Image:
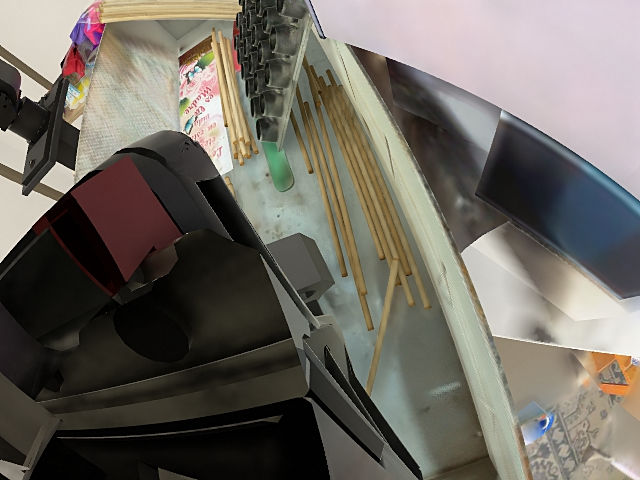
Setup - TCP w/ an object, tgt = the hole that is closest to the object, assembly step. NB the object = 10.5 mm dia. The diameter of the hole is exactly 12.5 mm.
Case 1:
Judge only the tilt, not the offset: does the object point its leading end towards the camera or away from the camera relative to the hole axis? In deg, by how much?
7.9° towards

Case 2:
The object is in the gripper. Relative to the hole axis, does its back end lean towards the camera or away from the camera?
Away

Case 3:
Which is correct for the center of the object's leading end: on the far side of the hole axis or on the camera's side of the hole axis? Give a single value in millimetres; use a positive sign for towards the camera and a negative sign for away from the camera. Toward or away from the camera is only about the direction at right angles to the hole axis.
8.9

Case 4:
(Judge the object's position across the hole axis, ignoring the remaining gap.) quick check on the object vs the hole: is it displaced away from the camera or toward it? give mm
toward the camera, 8.9 mm
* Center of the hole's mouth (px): [302, 297]
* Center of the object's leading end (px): [305, 304]
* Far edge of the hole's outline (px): [303, 300]
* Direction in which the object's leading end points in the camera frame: [-0.42, -0.88, 0.23]
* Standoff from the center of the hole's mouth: 5.6 mm
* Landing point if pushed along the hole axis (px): [300, 292]
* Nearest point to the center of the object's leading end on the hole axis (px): [307, 308]
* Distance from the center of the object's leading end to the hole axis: 8.9 mm
